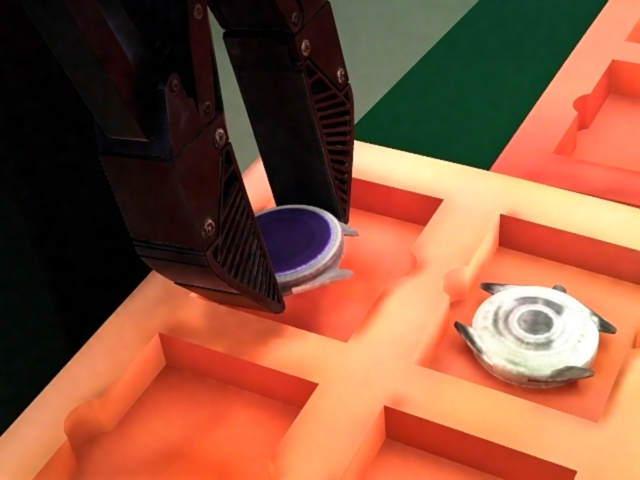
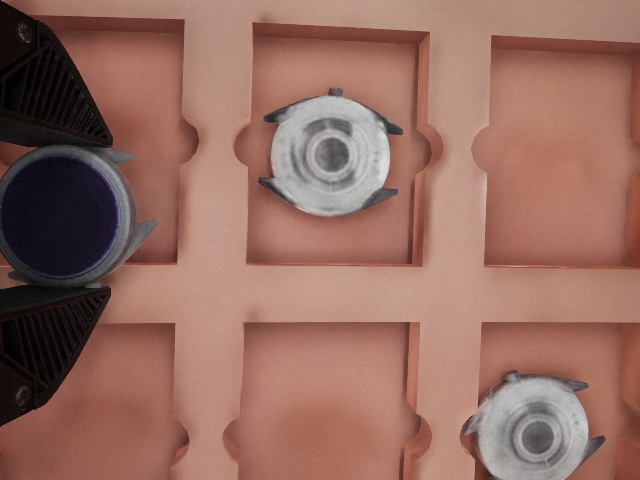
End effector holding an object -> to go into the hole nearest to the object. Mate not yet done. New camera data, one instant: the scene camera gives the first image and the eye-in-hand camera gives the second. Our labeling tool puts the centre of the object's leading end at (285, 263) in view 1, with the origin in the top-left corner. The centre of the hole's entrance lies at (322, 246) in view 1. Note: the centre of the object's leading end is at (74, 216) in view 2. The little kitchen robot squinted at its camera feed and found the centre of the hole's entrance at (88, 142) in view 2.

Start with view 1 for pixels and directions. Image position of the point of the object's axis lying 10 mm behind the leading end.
(279, 240)

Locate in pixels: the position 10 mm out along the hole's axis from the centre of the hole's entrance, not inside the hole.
(320, 224)

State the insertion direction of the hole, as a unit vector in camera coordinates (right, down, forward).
[0.07, 0.75, 0.66]

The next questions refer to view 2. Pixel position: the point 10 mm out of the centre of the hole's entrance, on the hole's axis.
(78, 138)

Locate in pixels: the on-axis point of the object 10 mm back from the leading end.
(59, 216)

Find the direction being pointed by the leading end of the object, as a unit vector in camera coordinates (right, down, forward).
[0.05, -0.02, 1.00]

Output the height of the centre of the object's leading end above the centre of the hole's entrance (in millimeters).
11.9

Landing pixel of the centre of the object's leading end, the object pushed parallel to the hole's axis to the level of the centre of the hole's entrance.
(85, 216)

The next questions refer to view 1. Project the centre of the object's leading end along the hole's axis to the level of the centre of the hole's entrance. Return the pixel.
(289, 289)

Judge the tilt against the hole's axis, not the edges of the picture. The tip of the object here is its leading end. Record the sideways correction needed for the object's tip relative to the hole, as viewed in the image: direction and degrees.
Left, 6°

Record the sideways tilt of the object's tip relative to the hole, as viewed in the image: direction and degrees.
Right, 6°

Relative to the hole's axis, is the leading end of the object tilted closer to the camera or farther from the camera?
Closer

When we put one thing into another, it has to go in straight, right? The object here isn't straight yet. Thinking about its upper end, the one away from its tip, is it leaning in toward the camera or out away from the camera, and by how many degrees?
Out away from the camera, 4 degrees.

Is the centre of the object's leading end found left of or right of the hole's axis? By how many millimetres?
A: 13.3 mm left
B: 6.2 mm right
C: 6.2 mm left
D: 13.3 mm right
A

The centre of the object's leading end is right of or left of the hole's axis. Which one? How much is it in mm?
13.3 mm left

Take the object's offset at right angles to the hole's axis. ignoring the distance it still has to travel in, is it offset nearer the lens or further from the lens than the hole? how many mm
nearer the lens, 20.1 mm

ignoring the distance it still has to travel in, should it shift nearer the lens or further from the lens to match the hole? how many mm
further from the lens, 20.1 mm

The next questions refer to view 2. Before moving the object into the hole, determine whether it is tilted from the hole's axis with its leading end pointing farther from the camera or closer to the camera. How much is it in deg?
7° closer

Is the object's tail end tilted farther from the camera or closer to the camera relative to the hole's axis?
Farther
